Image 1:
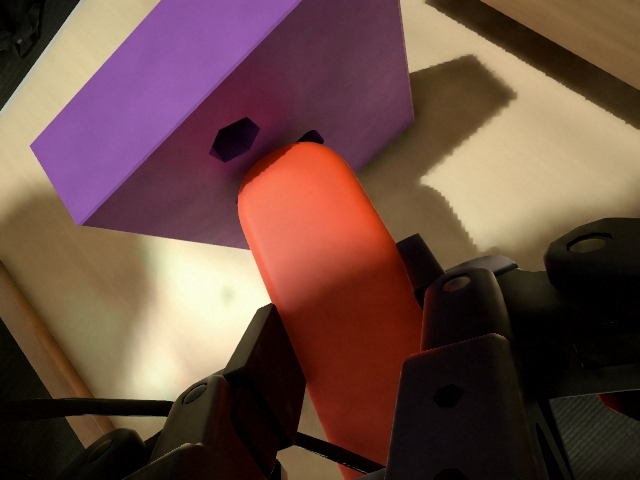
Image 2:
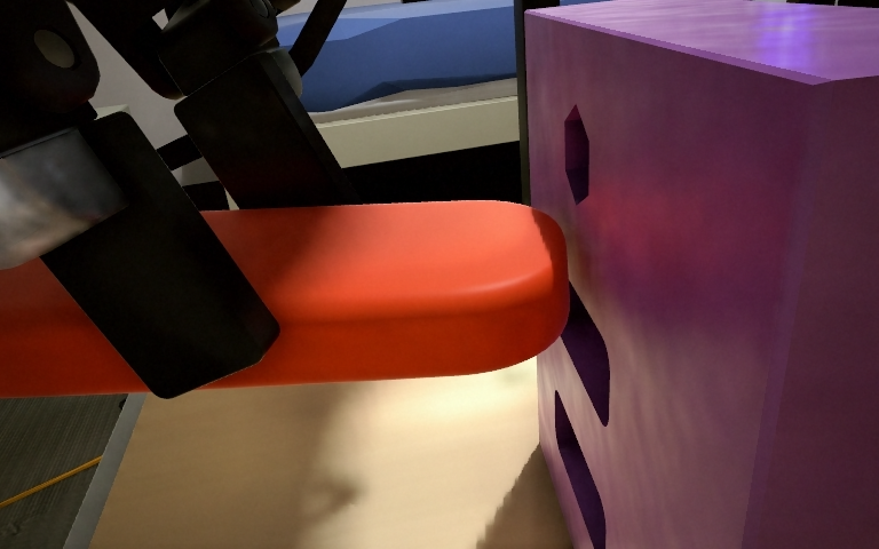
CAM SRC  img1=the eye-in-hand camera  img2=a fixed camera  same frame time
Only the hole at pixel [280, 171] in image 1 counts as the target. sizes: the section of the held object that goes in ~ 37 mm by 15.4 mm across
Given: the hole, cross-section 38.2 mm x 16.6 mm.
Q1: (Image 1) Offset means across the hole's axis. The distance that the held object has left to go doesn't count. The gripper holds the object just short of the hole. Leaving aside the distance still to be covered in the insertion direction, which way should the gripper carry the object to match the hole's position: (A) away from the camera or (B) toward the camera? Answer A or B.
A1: A
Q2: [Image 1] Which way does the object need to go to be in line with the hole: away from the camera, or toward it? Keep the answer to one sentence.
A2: It needs to go away from the camera.
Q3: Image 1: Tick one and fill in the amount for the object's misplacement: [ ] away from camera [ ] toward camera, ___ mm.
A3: Toward camera, 14.2 mm
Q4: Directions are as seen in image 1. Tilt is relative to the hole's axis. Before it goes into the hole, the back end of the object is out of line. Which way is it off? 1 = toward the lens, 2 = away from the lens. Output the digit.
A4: 2
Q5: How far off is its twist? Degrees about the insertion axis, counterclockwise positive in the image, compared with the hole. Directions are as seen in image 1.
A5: -4.1
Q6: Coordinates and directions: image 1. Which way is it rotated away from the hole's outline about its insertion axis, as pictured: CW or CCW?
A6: CW
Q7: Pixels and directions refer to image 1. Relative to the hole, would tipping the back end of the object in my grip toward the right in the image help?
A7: Yes
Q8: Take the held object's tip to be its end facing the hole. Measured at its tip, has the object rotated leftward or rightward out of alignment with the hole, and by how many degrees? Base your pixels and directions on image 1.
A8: Rightward, 12.1°
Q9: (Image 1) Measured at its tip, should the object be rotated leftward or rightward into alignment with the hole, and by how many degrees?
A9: Leftward, 12.1°
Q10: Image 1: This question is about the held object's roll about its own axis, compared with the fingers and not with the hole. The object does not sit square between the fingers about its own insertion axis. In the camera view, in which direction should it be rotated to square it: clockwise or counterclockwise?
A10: Counterclockwise
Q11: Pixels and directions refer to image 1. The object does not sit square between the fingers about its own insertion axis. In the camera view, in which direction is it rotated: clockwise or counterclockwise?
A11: Clockwise
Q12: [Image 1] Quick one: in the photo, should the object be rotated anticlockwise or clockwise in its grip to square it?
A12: It should be rotated anticlockwise in its grip.
